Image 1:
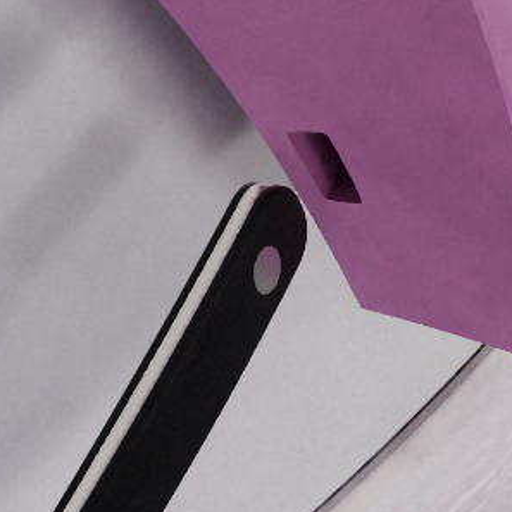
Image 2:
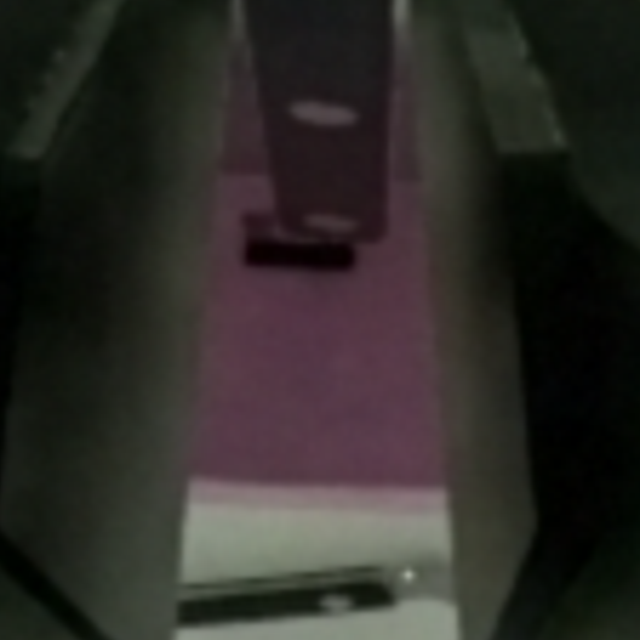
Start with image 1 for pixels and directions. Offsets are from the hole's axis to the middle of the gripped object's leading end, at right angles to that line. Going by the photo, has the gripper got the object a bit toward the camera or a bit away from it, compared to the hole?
A bit toward the camera, 3.4 mm.
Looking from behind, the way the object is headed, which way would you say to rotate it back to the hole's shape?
Counterclockwise.
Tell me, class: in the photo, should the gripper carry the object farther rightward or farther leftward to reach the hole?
It should carry it farther rightward.
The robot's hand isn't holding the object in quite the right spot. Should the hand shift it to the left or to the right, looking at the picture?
It should shift it to the right.
